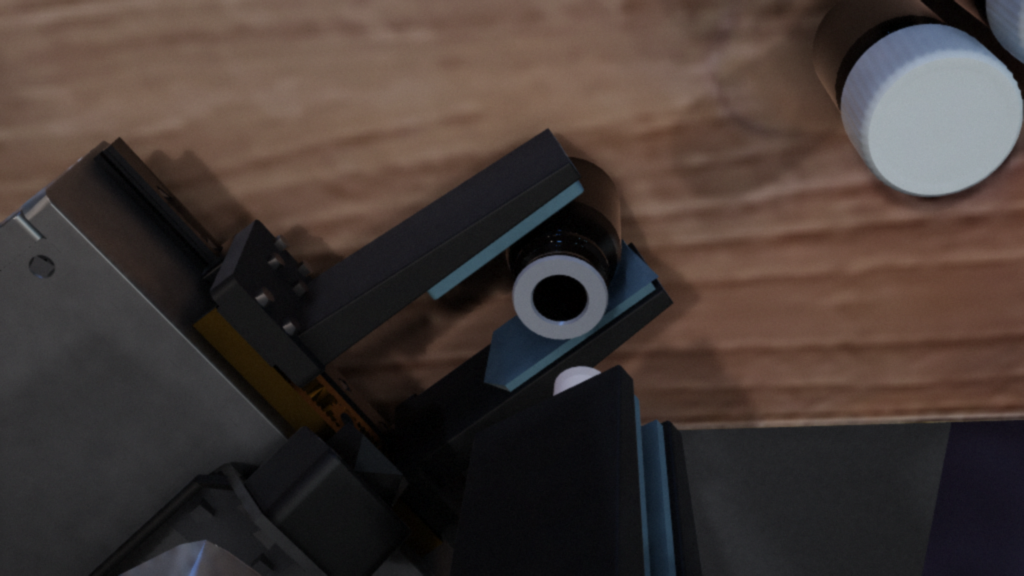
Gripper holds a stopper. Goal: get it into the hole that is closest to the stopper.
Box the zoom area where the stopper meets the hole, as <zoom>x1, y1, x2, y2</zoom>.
<zoom>450, 210, 670, 430</zoom>
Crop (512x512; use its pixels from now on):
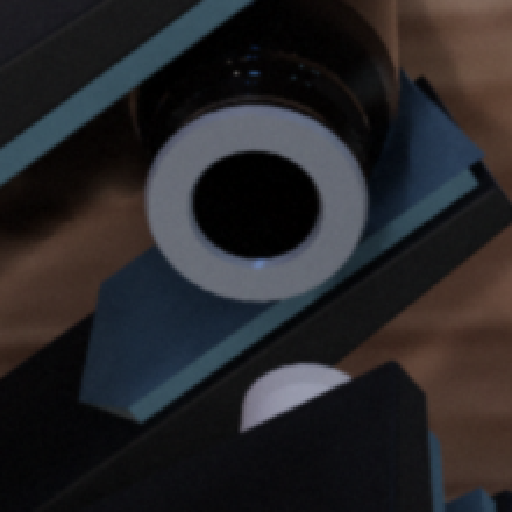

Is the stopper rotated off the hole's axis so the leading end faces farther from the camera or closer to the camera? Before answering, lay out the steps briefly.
If it were straight, the stopper would be seen about 35° from end-on
It's seen about 44° from end-on
Its back end leans 44 - 35 = 9° farther from the camera, so its leading end points closer to the camera
Final answer: closer

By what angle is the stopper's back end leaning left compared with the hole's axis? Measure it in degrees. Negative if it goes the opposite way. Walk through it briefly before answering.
Leading end at [306, 409]
10 mm back along its center line: [306, 503]
If it were straight, that would be at [304, 487]
The difference has a component of 3.2 px right
At about 13.44 px/mm, that's 3.2 / 13.44 = 0.2 mm
Its back end leans asin(0.2 / 10) = 1° that way, so its leading end points left
Final answer: -1

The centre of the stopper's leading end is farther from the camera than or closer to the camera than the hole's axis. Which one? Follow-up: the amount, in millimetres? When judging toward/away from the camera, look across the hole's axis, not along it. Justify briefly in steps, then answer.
Leading end at [306, 409], hole at [255, 210]
Gap along the axis ≈ 21.1 mm
Pushed straight in, it lands at [309, 267]
Its miss has a component of 54.8 px farther from the camera
Scale that way ≈ 10.02 px/mm
Offset = 54.8 / 10.02 = 5.5 mm
Final answer: farther, 5.5 mm

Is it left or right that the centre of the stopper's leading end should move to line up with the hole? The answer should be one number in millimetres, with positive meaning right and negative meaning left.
-4.9

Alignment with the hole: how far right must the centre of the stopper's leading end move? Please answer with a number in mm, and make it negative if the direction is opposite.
-4.9

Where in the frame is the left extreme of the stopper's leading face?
[241, 407]

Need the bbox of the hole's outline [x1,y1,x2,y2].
[190, 153, 320, 265]

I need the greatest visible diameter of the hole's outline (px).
129 px

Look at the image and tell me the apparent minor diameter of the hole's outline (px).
110 px

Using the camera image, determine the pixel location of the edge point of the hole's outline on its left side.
[190, 207]

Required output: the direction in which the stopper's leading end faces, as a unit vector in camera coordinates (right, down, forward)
[0.05, -0.62, 0.78]
